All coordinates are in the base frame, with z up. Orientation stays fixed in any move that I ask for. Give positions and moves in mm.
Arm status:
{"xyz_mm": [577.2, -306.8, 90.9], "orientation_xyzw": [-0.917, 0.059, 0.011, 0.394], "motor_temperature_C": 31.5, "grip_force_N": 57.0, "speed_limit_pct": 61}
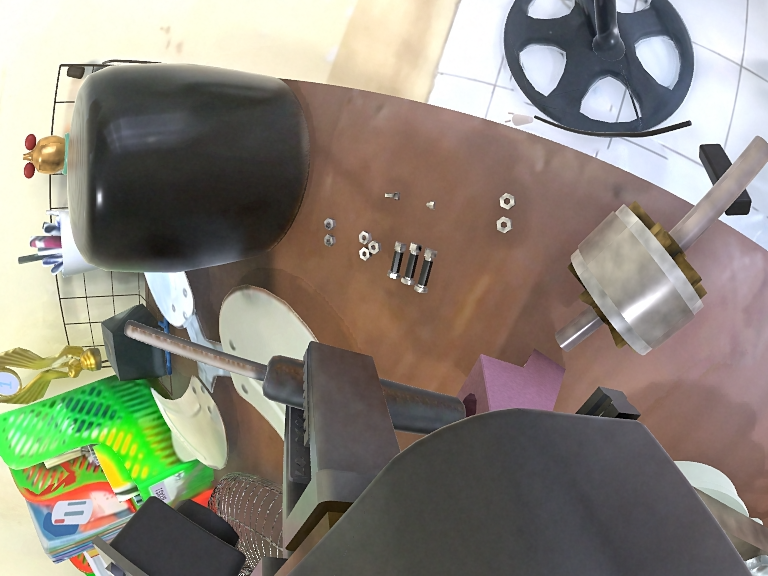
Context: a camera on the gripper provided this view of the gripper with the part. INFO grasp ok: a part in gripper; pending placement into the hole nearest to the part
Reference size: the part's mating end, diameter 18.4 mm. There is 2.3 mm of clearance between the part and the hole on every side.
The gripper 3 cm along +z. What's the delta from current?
[0.0, 0.0, 30.0]
